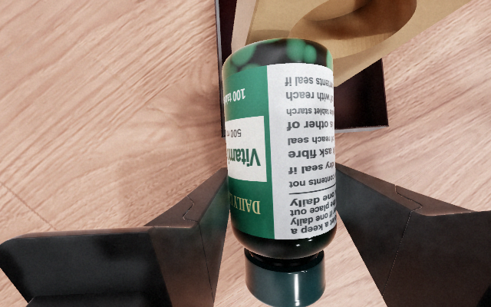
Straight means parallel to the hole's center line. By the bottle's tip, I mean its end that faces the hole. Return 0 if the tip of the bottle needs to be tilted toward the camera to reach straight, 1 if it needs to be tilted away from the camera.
1
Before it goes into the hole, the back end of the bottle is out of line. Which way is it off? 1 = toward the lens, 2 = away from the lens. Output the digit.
2
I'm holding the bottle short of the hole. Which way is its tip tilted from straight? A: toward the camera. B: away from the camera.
A
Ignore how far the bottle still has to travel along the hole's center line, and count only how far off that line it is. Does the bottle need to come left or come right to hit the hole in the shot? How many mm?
Right, 30.6 mm
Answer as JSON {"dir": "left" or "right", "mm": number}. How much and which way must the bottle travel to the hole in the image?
{"dir": "right", "mm": 30.6}
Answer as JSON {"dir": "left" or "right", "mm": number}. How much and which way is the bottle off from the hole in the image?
{"dir": "left", "mm": 30.6}
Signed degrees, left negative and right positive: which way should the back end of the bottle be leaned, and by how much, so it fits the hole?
+3°
